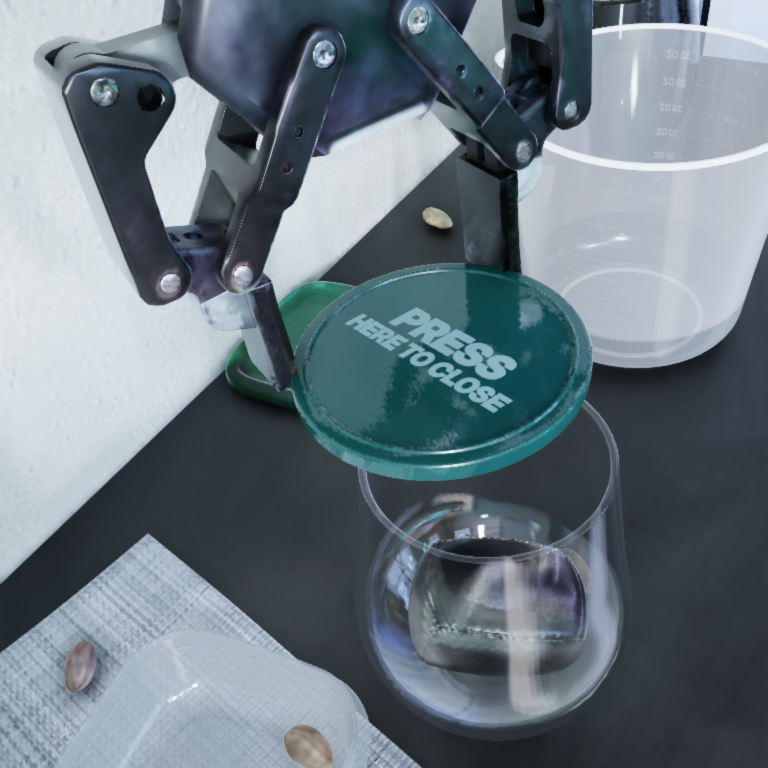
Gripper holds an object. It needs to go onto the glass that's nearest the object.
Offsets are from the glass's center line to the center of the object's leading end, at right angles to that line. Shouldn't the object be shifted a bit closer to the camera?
Yes

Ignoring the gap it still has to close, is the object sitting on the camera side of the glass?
No

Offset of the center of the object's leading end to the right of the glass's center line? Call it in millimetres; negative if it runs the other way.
-11.7

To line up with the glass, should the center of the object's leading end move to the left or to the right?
Right

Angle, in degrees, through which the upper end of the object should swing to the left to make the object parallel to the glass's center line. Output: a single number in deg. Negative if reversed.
-1

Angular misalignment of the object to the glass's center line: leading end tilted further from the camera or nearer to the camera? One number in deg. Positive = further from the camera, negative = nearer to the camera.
0

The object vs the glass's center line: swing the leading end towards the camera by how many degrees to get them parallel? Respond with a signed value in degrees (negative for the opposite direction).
0
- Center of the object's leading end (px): (439, 366)
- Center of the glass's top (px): (486, 454)
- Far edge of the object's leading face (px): (436, 277)
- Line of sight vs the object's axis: 48°
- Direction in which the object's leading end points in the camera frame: [0.12, 0.73, 0.67]
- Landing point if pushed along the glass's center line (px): (441, 387)
